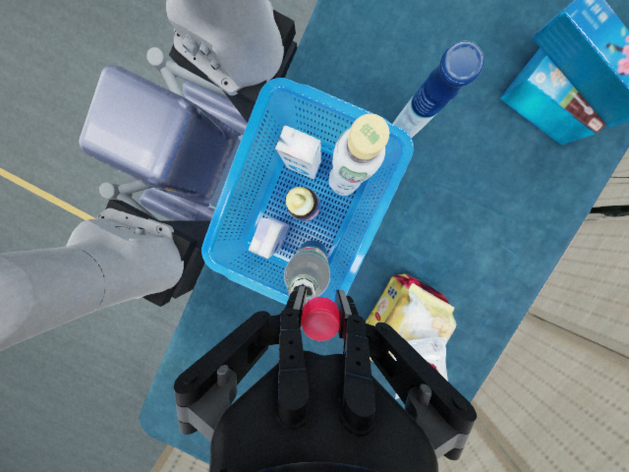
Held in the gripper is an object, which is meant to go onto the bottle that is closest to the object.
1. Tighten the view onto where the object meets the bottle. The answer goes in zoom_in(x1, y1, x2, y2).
zoom_in(250, 250, 370, 370)
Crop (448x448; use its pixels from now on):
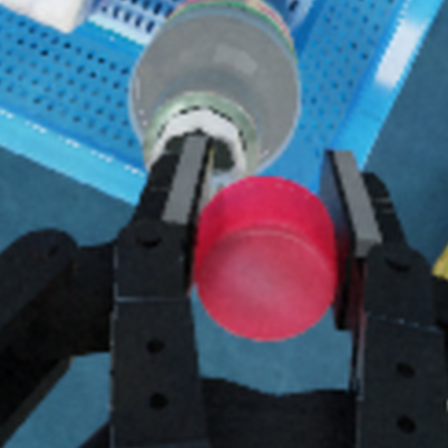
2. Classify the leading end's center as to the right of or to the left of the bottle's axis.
Right
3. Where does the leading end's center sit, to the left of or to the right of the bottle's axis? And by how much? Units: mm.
18.9 mm right
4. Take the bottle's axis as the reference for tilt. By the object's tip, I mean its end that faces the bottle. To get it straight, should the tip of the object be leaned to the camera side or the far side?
Lean it 9° to the far side.
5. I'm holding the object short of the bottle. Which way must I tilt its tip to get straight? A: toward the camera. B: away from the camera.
B
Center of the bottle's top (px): (195, 169)
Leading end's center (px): (265, 235)
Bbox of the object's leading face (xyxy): [197, 175, 333, 293]
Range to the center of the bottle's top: 19.0 cm
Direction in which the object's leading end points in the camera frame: [0.03, -0.24, 0.97]
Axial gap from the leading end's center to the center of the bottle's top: 25.0 mm
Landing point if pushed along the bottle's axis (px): (265, 188)
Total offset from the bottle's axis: 19.0 mm
